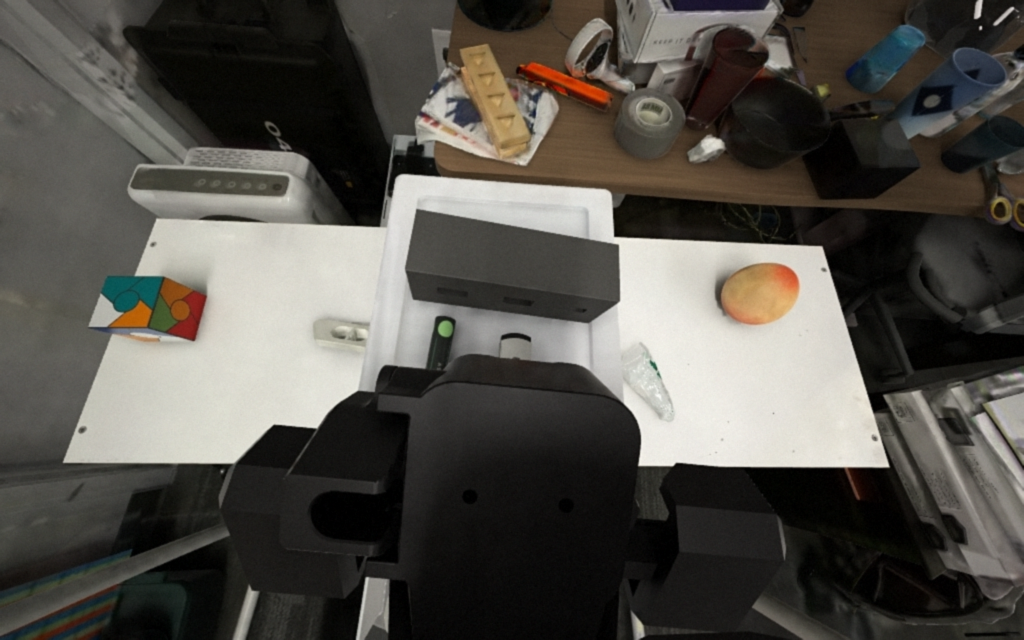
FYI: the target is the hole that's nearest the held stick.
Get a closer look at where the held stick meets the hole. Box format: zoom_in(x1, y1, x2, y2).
zoom_in(480, 280, 580, 380)
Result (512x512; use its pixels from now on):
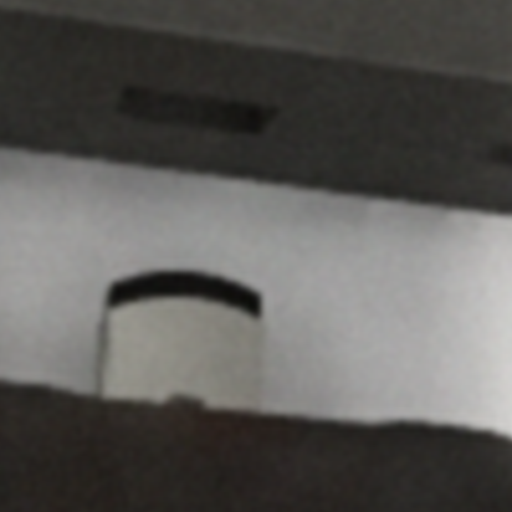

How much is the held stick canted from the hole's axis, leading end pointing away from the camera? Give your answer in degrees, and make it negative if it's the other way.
-4

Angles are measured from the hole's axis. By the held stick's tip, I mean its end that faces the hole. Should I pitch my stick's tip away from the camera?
Yes.

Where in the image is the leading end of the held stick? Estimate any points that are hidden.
(183, 276)

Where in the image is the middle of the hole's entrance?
(195, 111)

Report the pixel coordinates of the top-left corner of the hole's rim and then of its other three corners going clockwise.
(126, 86), (280, 108), (260, 135), (112, 115)

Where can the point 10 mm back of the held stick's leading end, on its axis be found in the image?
(179, 358)

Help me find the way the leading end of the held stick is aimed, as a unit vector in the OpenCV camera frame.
[0.05, -0.97, 0.24]

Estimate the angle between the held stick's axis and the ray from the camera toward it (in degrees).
79°

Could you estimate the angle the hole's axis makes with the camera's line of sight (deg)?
69°

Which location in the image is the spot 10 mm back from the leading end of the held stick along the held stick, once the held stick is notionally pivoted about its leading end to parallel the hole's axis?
(177, 357)

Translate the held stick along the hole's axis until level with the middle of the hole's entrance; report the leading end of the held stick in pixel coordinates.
(196, 107)
